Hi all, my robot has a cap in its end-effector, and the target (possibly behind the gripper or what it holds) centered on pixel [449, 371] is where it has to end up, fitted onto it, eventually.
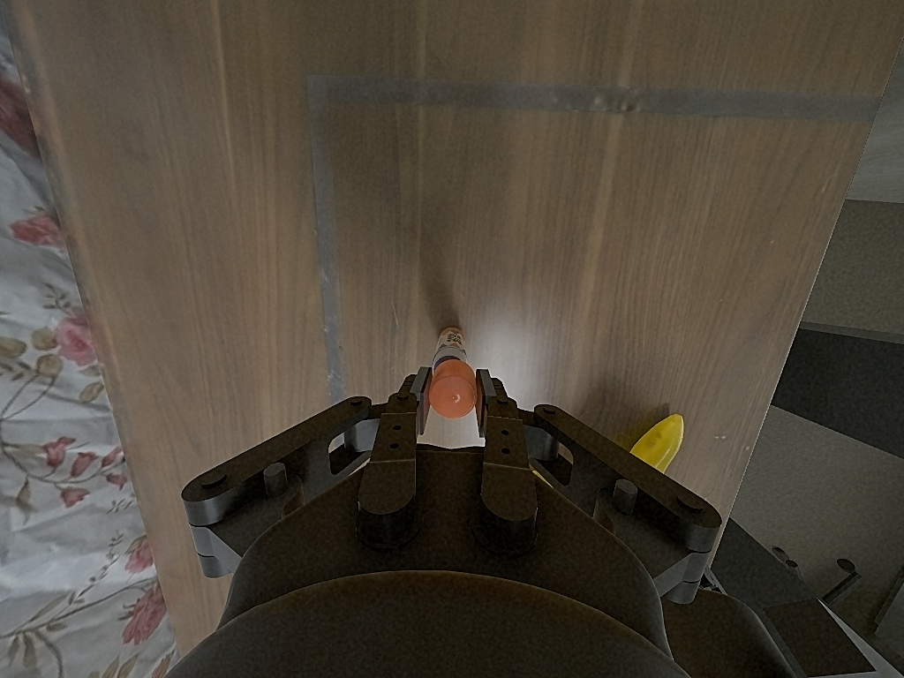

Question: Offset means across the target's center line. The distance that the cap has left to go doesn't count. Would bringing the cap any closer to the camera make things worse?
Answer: Yes

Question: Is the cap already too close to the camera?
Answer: Yes
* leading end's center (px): [453, 379]
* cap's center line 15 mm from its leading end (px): [453, 389]
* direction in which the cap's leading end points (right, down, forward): [0.03, -0.23, 0.97]
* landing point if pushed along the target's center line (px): [454, 368]
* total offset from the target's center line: 4 mm
